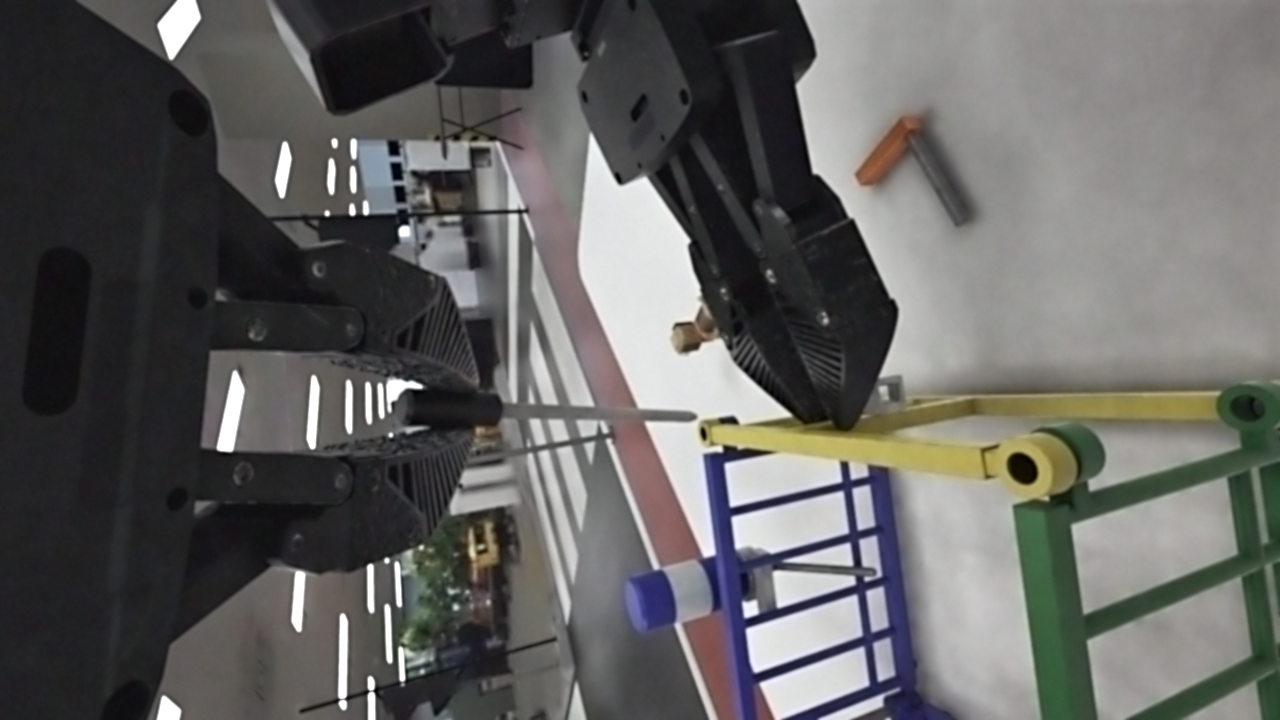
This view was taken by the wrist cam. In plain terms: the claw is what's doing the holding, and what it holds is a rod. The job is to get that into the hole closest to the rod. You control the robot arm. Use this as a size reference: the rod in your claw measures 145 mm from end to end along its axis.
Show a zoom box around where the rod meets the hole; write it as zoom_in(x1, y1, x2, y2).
zoom_in(630, 370, 730, 470)
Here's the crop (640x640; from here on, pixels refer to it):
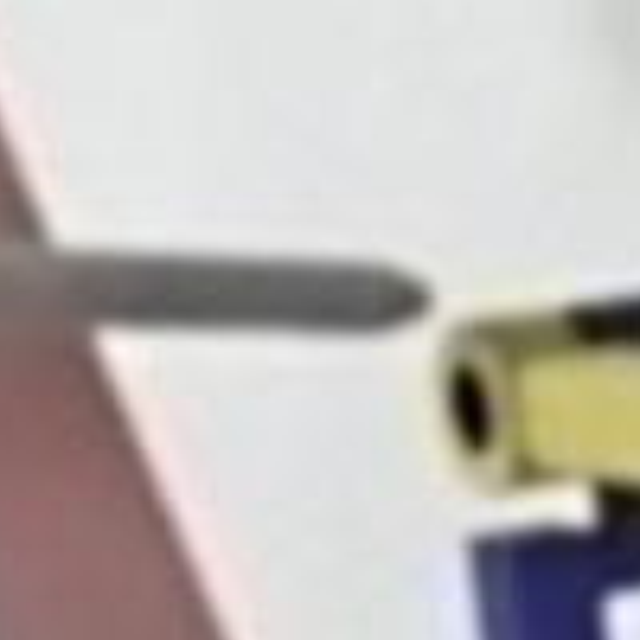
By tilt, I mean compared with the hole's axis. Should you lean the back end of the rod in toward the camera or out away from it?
away
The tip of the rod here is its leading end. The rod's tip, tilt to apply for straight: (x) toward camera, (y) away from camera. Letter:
x
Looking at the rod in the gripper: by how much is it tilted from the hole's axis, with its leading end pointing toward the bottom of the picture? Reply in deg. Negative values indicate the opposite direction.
7
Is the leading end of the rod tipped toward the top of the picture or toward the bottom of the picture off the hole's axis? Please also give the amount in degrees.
7° down
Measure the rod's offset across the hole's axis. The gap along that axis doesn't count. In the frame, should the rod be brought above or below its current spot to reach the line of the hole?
Below
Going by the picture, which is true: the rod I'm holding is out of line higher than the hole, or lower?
higher
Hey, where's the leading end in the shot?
(418, 300)
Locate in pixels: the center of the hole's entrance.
(469, 409)
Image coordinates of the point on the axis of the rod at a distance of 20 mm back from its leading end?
(239, 293)
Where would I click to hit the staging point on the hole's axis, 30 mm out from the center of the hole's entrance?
(111, 472)
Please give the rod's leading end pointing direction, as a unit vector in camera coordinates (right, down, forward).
[0.73, 0.09, 0.68]
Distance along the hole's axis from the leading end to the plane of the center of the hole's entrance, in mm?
3.2 mm
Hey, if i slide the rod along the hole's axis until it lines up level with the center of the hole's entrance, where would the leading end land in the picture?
(455, 294)
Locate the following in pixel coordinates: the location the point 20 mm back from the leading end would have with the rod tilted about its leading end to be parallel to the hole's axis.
(180, 338)
